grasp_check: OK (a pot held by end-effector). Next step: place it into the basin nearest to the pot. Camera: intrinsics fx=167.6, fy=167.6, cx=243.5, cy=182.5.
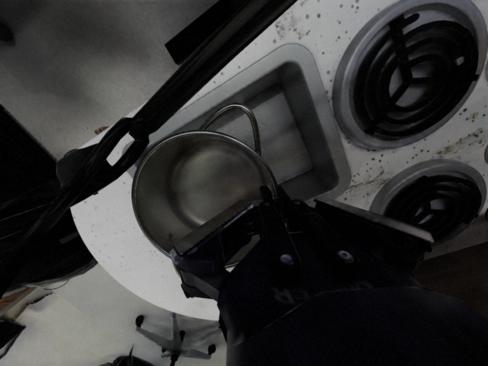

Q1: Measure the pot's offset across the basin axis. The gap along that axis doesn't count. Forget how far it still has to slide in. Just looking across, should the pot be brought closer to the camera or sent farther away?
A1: closer
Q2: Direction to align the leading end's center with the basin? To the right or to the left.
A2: Right
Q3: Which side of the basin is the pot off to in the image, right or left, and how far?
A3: Left, 15.9 mm
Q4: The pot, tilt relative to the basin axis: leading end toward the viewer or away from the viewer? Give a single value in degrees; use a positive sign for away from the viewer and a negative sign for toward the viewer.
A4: 7
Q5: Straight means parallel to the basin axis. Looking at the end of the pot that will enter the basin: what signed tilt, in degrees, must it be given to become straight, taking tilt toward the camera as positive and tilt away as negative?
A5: 7°
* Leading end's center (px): [218, 188]
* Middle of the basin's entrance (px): [236, 172]
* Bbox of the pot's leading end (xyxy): [176, 145, 260, 225]
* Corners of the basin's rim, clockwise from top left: [127, 158], [297, 54], [342, 186], [198, 246]
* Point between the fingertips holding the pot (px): [270, 193]
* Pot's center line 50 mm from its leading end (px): [208, 203]
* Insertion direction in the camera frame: [0.03, -0.38, 0.92]
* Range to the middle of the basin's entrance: 21.6 cm
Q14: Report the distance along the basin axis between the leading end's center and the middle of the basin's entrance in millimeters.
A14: Can't tell exactly from this far: probably 7 to 30 mm. A closer look would settle it.
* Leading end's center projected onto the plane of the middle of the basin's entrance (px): [220, 182]
